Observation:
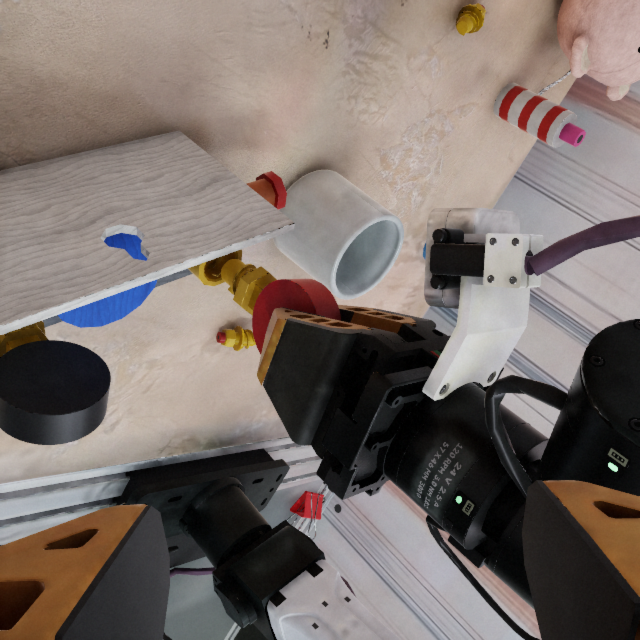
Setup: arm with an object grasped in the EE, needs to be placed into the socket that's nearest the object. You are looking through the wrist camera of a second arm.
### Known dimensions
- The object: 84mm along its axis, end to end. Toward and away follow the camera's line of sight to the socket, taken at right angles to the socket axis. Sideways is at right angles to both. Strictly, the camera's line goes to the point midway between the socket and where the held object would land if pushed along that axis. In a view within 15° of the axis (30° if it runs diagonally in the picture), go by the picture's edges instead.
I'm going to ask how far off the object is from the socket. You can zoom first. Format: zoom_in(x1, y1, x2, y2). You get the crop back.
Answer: zoom_in(180, 230, 310, 360)
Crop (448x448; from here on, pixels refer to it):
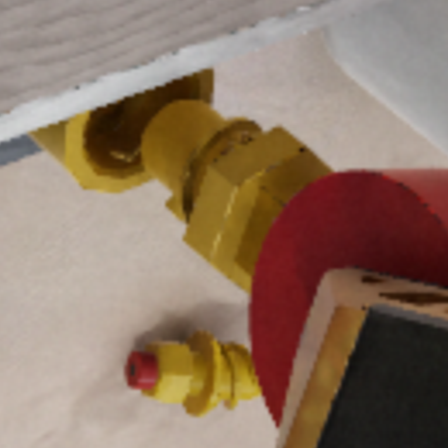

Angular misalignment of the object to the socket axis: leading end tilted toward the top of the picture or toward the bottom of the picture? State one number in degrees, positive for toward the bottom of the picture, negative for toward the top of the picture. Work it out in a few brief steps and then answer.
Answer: Leading end at [173, 134]
30 mm back along its center line: [283, 226]
If it were straight, that would be at [282, 235]
The difference has a component of 7.2 px toward the top of the picture
At about 6.3 px/mm, that's 7.2 / 6.3 = 1.1 mm
Its rear end leans asin(1.1 / 30) = 2° that way, so its leading end points toward the bottom of the picture
=> 2

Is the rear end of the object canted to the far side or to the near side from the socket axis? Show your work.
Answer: Leading end at [173, 134]
30 mm back along its center line: [283, 226]
If it were straight, that would be at [282, 235]
The difference has a component of 5.1 px to the near side
At about 3.64 px/mm, that's 5.1 / 3.64 = 1.4 mm
Its rear end leans asin(1.4 / 30) = 3° that way, so its leading end points to the far side
=> Near side

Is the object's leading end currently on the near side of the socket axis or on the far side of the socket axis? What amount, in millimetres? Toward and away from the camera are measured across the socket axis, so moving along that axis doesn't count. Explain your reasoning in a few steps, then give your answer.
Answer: Leading end at [173, 134], socket at [141, 118]
Gap along the axis ≈ 0.8 mm
Pushed straight in, it lands at [170, 131]
Its miss has a component of 29.4 px to the far side
Scale that way ≈ 3.89 px/mm
Offset = 29.4 / 3.89 = 7.6 mm
=> Far side, 7.6 mm
